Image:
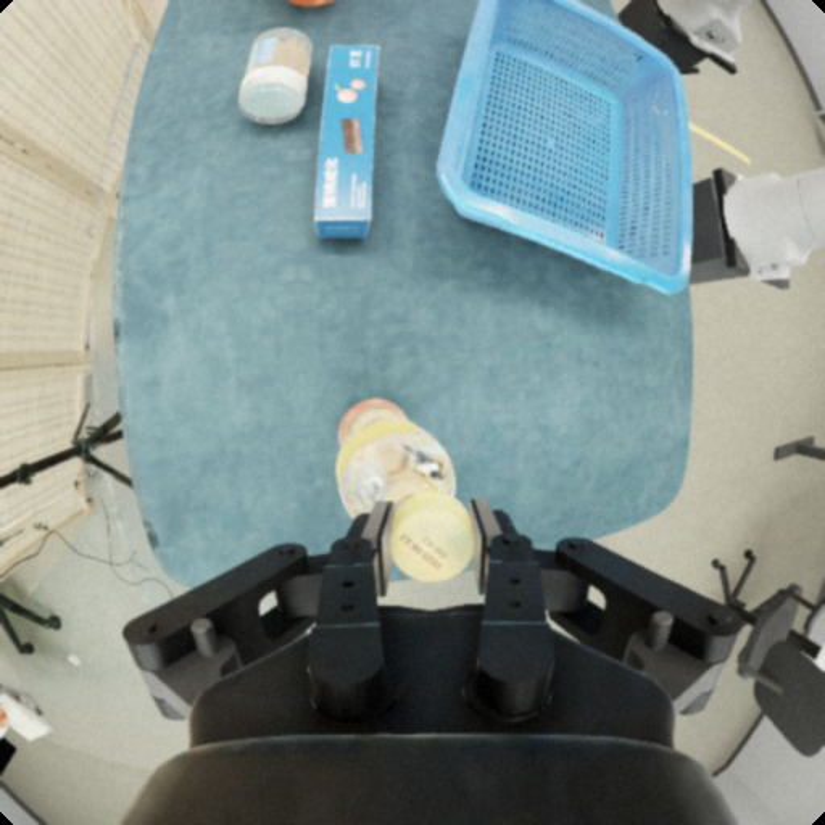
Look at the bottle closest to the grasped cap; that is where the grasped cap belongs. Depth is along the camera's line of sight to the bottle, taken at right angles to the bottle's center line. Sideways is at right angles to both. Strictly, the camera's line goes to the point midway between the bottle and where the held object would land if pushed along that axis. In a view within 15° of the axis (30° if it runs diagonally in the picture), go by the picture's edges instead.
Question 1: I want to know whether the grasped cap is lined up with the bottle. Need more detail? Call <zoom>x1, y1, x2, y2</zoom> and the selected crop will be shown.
<zoom>360, 440, 530, 610</zoom>
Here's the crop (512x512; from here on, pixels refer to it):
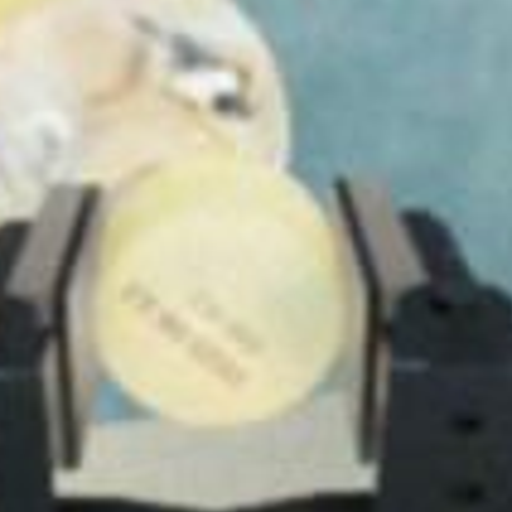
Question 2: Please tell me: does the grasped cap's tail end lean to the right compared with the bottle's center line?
no
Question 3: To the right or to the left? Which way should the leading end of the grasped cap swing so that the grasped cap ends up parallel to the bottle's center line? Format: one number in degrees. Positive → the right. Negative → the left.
-12
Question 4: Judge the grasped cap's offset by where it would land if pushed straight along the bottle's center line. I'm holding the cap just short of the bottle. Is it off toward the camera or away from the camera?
It's off toward the camera.
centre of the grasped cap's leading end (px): [217, 265]
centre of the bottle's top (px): [160, 230]
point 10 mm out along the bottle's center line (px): [172, 256]
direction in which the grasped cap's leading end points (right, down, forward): [0.04, -0.15, 0.99]
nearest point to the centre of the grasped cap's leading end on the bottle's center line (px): [193, 302]
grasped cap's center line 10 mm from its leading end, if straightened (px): [235, 297]
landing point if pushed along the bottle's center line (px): [181, 197]
